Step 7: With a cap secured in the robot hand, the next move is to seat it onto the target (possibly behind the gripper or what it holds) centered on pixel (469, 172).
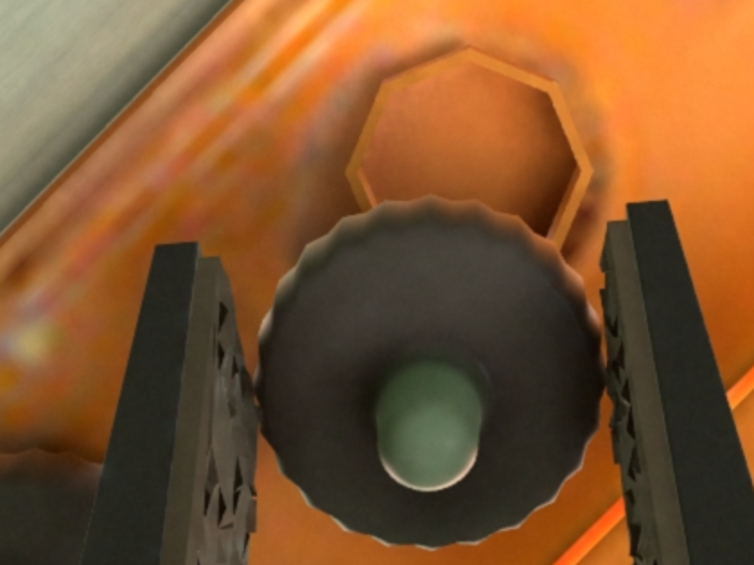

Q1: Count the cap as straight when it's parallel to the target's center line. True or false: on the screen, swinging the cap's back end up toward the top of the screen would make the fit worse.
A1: False
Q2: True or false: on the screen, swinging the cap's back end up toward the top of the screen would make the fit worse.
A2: False
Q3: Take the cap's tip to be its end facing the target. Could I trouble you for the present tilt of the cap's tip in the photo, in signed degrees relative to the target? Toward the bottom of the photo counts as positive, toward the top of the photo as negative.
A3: -6°
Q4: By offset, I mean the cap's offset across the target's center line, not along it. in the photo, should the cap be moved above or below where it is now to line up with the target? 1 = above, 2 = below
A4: 1
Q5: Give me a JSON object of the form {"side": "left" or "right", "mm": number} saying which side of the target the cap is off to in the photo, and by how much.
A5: {"side": "left", "mm": 4.3}
